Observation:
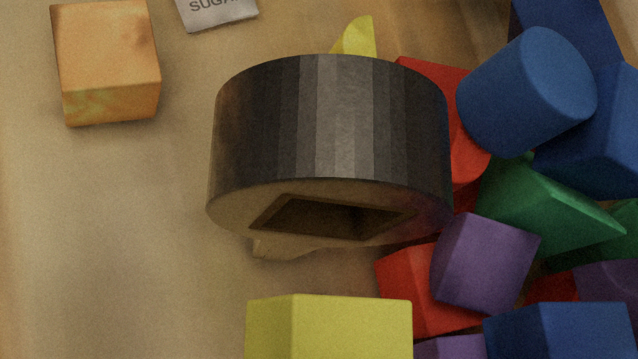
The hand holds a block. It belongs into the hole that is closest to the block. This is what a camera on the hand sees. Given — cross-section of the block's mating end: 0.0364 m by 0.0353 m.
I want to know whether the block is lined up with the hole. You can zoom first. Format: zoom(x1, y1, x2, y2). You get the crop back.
zoom(200, 9, 550, 359)
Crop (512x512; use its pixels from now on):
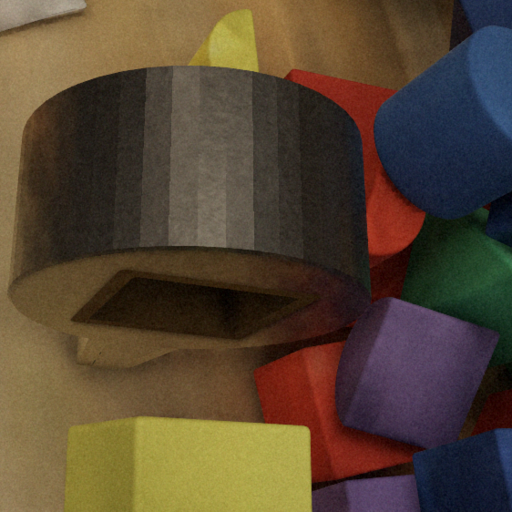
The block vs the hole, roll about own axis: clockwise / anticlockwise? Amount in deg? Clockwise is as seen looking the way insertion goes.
7° clockwise
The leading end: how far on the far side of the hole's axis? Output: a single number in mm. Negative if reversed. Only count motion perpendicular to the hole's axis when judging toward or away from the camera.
-15
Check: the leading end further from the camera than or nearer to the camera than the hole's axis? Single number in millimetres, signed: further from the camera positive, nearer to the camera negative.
-15
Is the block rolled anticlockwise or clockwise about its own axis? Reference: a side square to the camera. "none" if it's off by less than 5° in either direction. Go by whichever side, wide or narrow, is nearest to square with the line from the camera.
Clockwise
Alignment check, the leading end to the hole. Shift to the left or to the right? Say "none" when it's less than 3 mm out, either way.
none
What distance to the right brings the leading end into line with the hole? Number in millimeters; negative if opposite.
0
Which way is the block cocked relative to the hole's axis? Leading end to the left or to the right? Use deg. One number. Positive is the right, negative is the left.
0
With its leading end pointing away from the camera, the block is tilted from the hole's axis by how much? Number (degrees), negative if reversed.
-4
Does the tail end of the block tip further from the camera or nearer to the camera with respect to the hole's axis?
Further
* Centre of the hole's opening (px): (188, 309)
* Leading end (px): (184, 425)
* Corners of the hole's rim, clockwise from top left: (88, 319), (133, 276), (299, 298), (231, 335)
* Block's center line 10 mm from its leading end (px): (183, 477)
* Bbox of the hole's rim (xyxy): [88, 276, 299, 335]
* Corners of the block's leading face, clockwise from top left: (66, 425), (137, 414), (312, 424), (219, 433)
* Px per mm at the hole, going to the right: 4.4
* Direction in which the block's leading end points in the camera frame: [0.02, -0.96, 0.27]
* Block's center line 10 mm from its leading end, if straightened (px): (183, 477)
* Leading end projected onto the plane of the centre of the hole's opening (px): (186, 289)
